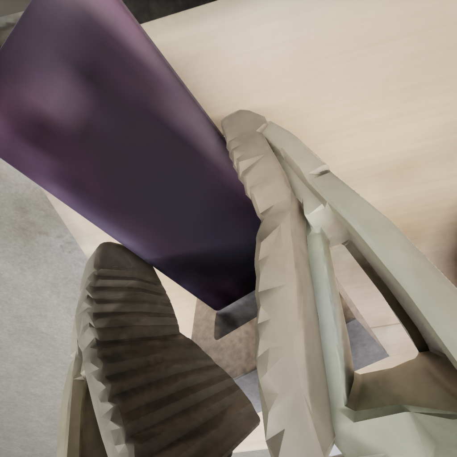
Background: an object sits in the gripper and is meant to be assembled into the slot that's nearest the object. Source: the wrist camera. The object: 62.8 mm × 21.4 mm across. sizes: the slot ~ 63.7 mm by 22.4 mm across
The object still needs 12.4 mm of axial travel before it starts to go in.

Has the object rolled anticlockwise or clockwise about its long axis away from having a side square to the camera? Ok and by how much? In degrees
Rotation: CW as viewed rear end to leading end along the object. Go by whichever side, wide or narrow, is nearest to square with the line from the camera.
22° clockwise
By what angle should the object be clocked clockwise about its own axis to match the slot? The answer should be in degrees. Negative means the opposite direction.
0
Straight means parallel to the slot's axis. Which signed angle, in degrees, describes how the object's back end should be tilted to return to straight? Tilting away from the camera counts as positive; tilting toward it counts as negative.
+7°
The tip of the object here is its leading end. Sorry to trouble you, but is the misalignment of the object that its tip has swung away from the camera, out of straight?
Yes
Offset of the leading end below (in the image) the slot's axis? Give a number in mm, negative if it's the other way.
-14
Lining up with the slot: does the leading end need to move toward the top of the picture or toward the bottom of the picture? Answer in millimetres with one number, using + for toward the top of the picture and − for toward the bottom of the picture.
-14
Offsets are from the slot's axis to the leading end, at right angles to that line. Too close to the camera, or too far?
Too close.
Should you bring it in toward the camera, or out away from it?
Out away from it
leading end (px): (258, 275)
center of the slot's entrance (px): (252, 302)
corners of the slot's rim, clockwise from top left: (215, 312), (291, 262), (303, 288), (213, 342)
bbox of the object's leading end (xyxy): [216, 236, 311, 313]
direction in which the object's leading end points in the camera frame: [0.61, 0.63, 0.48]
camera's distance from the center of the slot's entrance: 14.2 cm
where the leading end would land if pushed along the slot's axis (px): (270, 287)
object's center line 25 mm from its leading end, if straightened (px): (229, 248)
